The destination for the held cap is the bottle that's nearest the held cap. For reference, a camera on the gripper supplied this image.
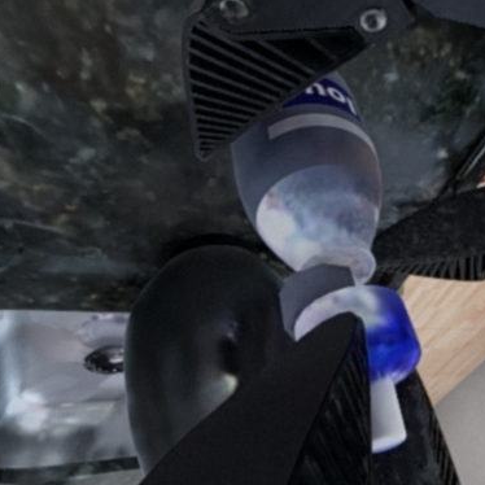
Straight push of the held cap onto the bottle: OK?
Not yet. Shift the held cap 6.1 mm to the left and 7.4 mm away from the viewer. Then slide it straight on.
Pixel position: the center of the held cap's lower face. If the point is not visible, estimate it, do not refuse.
[349, 318]
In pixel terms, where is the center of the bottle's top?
[327, 321]
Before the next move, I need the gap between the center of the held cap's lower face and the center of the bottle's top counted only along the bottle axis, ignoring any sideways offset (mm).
5.3
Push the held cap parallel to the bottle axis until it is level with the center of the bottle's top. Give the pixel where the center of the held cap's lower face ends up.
[345, 302]
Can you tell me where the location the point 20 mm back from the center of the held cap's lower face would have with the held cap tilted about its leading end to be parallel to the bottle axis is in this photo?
[371, 393]
